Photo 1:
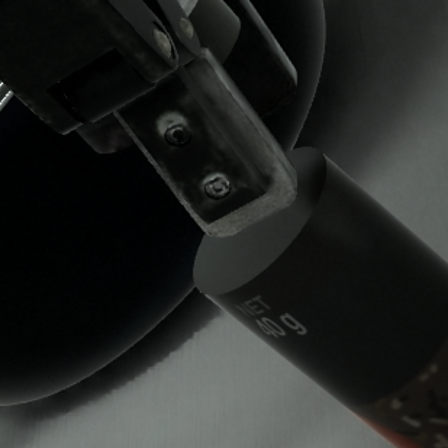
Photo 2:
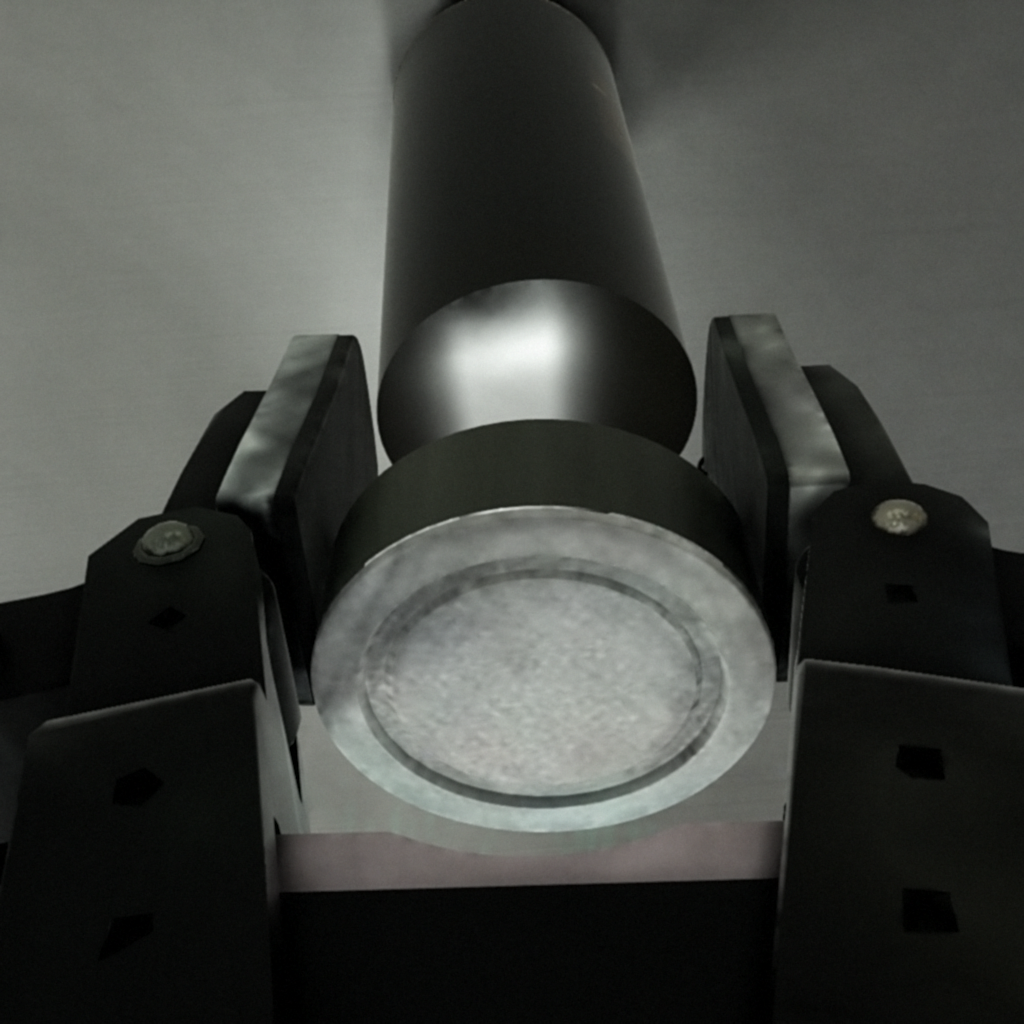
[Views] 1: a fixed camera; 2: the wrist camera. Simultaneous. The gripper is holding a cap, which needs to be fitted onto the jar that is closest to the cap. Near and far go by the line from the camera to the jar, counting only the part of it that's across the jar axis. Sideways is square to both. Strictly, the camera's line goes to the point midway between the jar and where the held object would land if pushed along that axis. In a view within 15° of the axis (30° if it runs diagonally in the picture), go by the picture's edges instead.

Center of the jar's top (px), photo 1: [257, 219]
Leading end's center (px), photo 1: [164, 83]
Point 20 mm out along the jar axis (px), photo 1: [192, 165]
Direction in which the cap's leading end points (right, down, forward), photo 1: [0.68, 0.66, 0.32]
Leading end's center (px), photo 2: [541, 593]
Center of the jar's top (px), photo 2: [537, 417]
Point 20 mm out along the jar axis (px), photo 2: [549, 531]
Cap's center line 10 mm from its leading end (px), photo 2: [542, 671]
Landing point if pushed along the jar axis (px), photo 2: [519, 357]
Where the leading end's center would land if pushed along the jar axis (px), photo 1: [289, 189]
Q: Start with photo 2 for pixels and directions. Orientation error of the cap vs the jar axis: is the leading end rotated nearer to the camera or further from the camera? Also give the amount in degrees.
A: Further, 5 degrees
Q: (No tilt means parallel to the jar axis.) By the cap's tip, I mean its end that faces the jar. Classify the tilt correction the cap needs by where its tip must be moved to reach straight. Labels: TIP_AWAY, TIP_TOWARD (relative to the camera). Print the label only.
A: TIP_TOWARD
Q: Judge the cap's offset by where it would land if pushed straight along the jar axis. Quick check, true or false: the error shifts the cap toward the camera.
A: True
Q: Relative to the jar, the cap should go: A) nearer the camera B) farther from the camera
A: B
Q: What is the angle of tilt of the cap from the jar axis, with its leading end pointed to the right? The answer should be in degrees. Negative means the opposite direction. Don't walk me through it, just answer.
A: 3
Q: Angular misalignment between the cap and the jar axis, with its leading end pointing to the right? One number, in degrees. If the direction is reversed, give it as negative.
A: 3
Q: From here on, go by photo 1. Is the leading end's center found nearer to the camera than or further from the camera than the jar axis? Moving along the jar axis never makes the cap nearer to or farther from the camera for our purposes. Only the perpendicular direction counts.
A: Nearer
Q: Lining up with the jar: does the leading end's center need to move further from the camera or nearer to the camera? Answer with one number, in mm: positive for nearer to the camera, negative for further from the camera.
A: -2.2
